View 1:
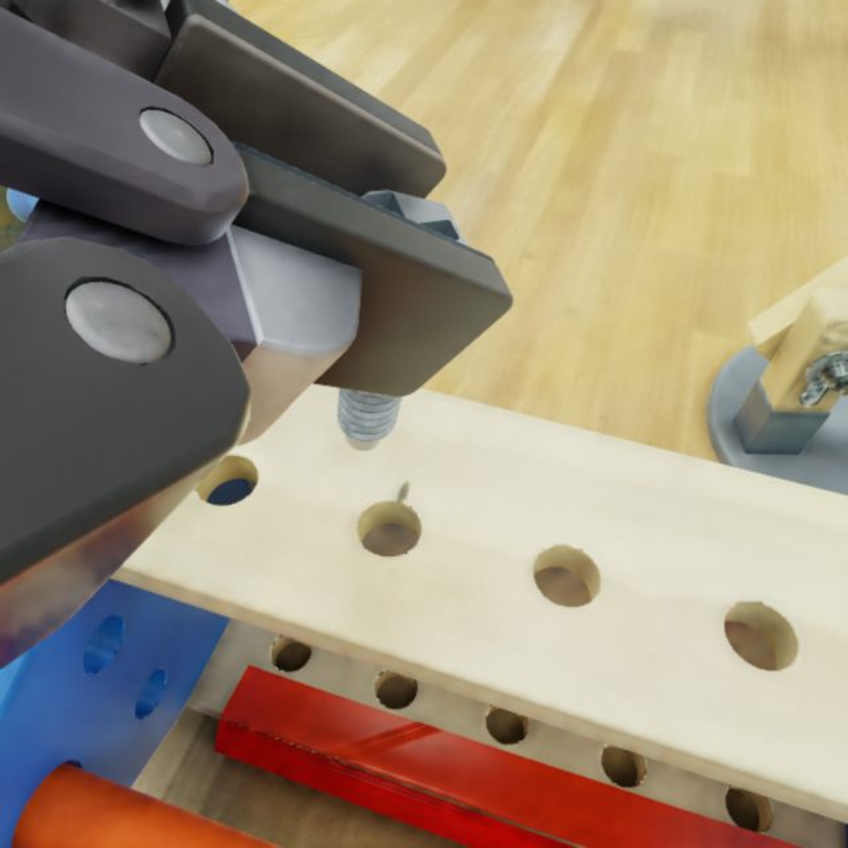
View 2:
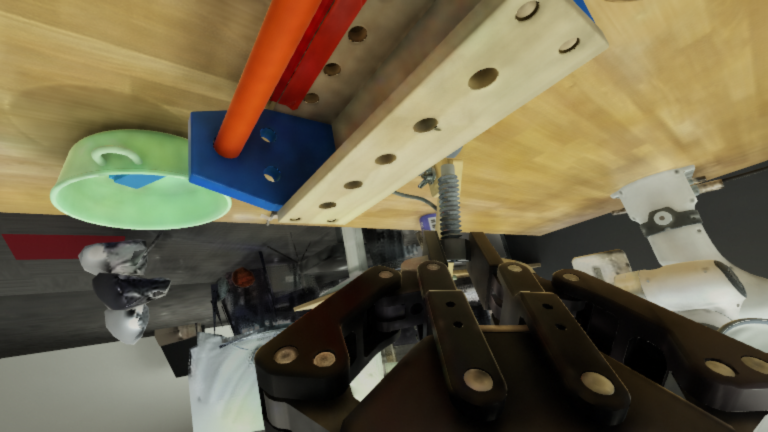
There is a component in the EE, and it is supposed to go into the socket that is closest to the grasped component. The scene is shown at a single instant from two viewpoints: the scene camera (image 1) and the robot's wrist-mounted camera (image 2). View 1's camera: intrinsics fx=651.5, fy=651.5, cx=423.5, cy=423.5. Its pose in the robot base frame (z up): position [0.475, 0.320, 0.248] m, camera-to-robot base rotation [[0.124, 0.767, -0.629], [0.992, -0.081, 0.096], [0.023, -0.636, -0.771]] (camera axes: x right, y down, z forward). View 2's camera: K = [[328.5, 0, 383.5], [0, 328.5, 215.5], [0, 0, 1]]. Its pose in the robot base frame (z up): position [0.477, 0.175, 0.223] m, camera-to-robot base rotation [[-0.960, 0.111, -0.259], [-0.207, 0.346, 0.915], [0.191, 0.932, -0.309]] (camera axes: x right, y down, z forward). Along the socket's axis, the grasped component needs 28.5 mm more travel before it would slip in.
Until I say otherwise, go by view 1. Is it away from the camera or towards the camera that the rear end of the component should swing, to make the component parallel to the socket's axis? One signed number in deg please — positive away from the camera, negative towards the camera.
9
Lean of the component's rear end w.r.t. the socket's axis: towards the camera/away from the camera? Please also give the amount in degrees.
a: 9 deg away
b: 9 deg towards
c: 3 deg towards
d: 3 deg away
b
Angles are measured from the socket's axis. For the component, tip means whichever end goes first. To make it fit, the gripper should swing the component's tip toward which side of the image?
Right
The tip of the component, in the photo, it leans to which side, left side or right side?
left
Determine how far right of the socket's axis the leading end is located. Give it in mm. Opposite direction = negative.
-4.4
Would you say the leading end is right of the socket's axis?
no
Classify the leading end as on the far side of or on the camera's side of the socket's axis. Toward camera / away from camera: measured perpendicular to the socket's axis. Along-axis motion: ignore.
far side
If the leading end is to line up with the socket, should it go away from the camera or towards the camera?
towards
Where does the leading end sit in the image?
[362, 435]
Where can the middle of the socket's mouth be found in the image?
[389, 527]
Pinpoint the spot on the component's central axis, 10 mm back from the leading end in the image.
[368, 408]
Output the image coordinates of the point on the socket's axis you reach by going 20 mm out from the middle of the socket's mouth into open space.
[387, 476]
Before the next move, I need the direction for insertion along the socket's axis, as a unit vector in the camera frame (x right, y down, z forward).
[-0.02, 0.64, 0.77]
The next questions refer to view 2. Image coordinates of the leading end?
[447, 165]
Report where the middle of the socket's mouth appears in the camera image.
[425, 125]
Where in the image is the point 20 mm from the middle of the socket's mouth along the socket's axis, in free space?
[433, 156]
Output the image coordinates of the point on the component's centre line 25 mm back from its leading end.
[449, 210]
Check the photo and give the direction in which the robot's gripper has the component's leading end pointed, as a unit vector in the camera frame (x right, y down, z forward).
[-0.01, -0.97, 0.22]
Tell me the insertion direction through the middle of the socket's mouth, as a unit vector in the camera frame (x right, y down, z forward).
[-0.19, -0.93, 0.31]
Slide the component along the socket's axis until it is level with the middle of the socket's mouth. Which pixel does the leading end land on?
[434, 121]
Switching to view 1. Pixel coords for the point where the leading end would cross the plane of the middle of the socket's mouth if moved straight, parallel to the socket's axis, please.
[369, 513]
